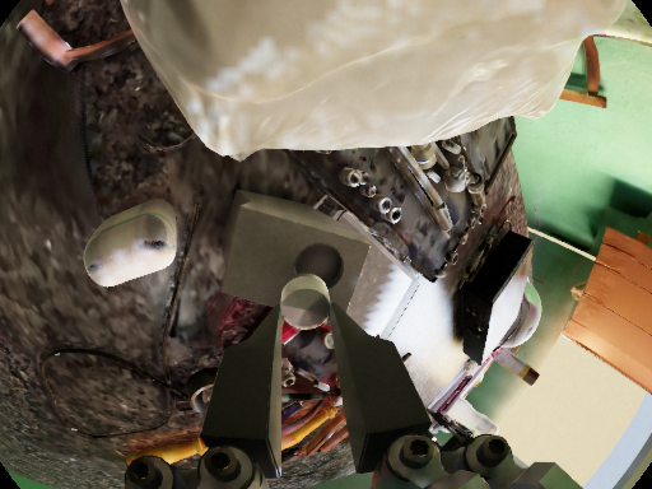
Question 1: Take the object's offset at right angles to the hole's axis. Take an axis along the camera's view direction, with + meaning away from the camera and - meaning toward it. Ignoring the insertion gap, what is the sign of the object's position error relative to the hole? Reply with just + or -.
+

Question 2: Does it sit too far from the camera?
Yes.

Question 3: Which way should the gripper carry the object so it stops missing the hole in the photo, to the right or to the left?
It should carry it to the right.

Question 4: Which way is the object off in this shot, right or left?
It's off to the left.

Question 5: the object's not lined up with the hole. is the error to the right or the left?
to the left
